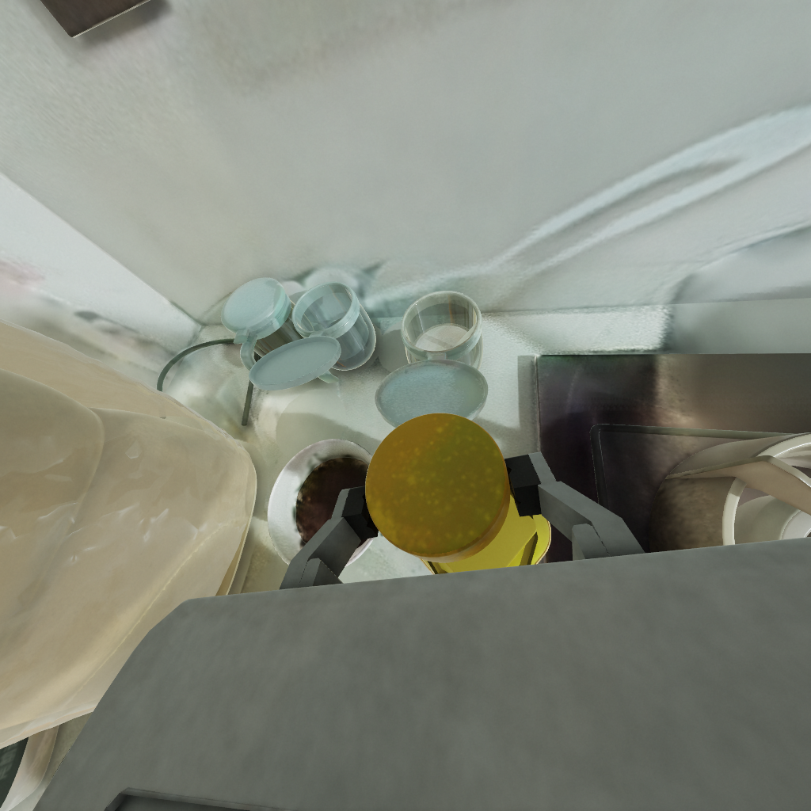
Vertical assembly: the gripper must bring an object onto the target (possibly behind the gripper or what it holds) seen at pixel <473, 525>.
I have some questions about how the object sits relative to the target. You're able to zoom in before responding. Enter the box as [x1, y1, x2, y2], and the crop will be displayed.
[300, 380, 650, 730]
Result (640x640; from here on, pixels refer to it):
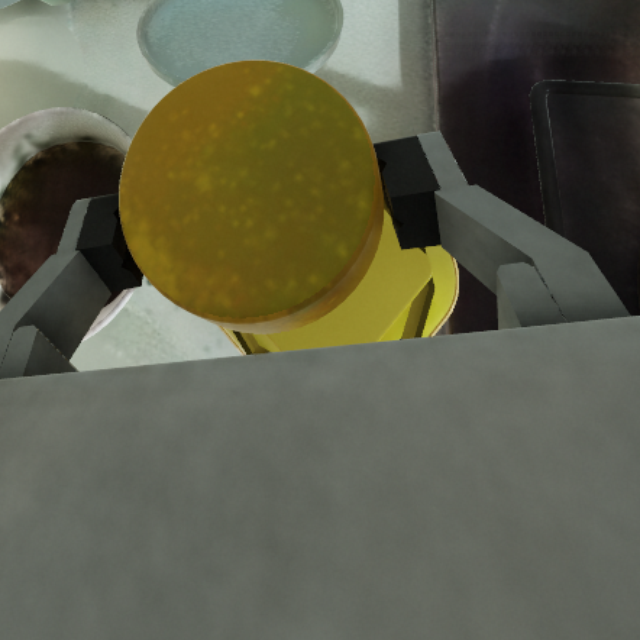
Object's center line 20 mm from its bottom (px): (236, 170)
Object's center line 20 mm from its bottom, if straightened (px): (247, 185)
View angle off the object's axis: 21.4°
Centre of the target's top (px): (316, 264)
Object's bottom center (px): (256, 197)

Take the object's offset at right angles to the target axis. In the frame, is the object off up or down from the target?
up

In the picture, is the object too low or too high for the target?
It's too high in the picture.

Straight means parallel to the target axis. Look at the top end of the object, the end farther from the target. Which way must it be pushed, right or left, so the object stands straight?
Right

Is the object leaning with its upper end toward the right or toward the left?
Its upper end is leaning toward the left.
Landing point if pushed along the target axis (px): (259, 201)

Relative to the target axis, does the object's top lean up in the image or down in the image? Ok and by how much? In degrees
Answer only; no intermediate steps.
Up, 9.7°

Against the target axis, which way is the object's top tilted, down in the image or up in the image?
Up
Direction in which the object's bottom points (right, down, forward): [0.34, 0.54, 0.77]
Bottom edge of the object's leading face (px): (259, 334)
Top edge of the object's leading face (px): (255, 92)
